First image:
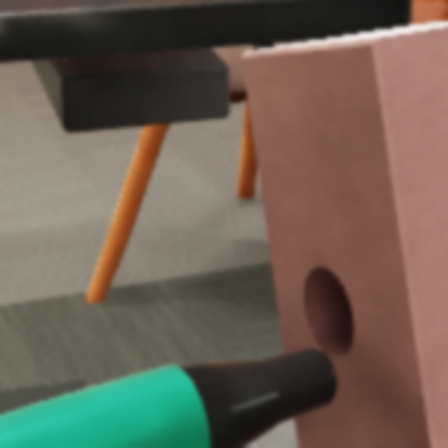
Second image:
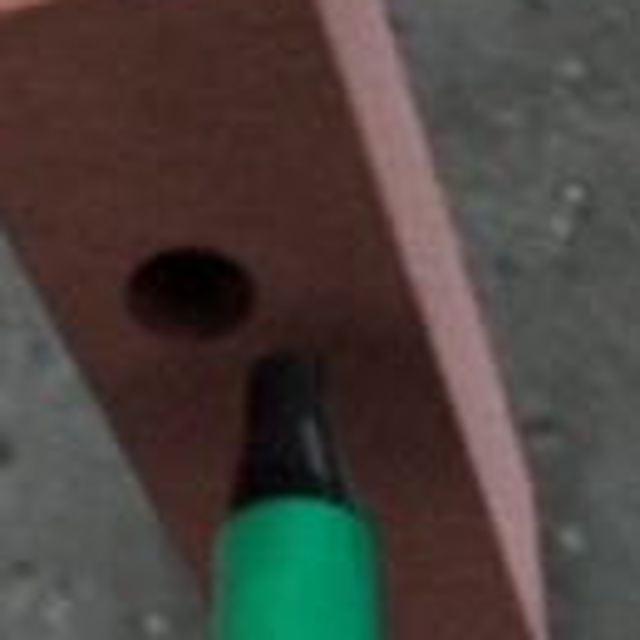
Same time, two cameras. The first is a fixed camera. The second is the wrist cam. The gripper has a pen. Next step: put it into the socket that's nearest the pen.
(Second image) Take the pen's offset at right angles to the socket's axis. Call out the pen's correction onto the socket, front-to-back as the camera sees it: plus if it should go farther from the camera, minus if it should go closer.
-2.9 mm
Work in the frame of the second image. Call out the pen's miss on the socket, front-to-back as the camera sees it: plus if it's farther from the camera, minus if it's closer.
+2.9 mm
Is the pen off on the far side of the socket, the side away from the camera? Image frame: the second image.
Yes
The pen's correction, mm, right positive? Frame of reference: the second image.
-7.7 mm
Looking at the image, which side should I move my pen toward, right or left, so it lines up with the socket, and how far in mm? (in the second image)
Left, 7.7 mm
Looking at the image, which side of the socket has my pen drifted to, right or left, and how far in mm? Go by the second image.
Right, 7.7 mm
